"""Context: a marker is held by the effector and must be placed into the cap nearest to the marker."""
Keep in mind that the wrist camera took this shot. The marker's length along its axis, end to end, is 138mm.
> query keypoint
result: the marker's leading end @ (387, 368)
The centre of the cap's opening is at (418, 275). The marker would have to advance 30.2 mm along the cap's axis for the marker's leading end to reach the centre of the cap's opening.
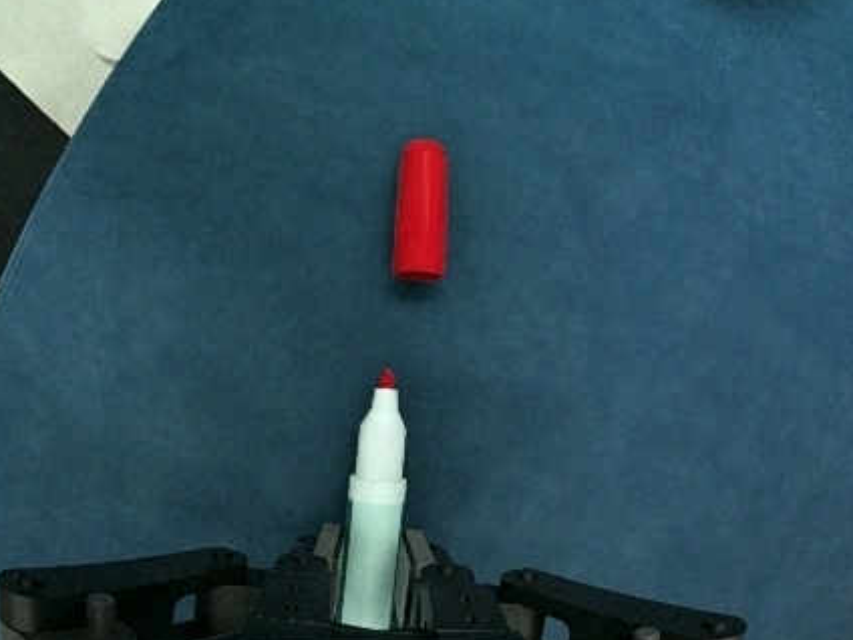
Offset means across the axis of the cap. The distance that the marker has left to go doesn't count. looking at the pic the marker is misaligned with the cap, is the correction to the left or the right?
to the right
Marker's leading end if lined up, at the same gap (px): (412, 370)
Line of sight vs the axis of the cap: 78.5°
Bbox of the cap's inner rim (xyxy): [396, 271, 440, 280]

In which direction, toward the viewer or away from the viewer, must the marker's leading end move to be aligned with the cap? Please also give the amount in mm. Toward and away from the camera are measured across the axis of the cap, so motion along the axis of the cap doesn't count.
Unclear from this view: probably between 9 mm toward and 5 mm away. I'd look again from closer, or from another side.
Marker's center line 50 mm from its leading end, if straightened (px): (374, 524)

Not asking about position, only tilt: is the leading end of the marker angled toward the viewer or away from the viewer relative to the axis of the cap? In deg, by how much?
Away, 1.9°
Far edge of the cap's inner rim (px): (417, 280)
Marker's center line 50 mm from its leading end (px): (373, 525)
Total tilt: 1.9°
